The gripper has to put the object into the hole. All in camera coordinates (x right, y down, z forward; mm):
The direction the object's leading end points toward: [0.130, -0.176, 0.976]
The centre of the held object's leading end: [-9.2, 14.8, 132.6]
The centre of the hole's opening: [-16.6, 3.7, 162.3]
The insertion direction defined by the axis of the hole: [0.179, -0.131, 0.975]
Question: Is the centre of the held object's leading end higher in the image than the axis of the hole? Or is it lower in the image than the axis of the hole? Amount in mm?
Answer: lower, 7.0 mm
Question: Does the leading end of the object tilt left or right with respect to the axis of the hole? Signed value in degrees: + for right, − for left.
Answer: -2.8
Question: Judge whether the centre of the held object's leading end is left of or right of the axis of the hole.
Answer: right
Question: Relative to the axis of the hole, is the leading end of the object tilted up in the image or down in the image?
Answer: up
